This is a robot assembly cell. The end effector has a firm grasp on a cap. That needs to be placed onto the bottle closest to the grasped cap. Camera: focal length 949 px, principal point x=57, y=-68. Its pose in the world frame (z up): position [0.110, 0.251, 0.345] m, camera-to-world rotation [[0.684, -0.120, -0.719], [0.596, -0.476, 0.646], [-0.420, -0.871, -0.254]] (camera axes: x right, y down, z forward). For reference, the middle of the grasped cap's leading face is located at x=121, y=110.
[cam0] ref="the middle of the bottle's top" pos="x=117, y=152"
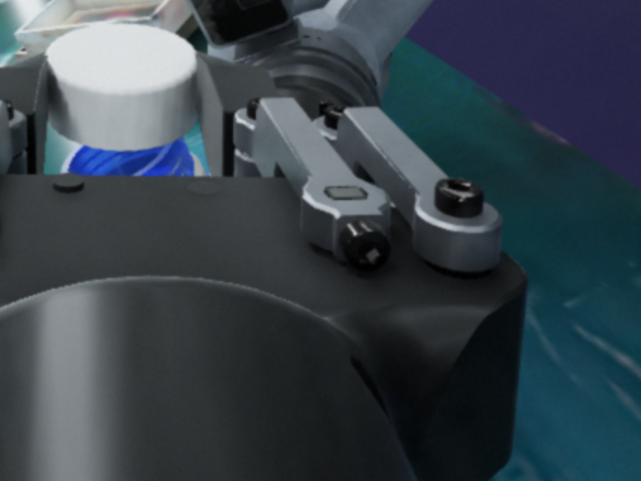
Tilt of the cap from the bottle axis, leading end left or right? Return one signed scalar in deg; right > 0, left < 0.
-23
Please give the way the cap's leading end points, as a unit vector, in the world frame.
[-0.33, -0.23, -0.91]
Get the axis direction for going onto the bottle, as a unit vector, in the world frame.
[0.00, 0.00, -1.00]
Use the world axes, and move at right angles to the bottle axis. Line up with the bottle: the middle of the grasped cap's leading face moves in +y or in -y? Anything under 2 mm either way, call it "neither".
-y
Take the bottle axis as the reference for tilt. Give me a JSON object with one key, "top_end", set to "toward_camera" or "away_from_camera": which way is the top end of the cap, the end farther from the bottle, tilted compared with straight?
{"top_end": "toward_camera"}
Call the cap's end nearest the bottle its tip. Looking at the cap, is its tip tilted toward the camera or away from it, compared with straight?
away
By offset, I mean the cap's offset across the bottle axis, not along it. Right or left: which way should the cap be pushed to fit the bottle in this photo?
It should be pushed to the left.
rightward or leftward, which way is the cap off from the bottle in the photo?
rightward
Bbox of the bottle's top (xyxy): [60, 115, 175, 192]
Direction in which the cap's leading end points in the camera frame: [0.02, 0.95, 0.32]
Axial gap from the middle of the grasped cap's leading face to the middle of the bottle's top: 8.1 mm
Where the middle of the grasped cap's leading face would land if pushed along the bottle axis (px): x=134, y=138
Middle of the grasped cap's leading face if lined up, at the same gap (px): x=103, y=124
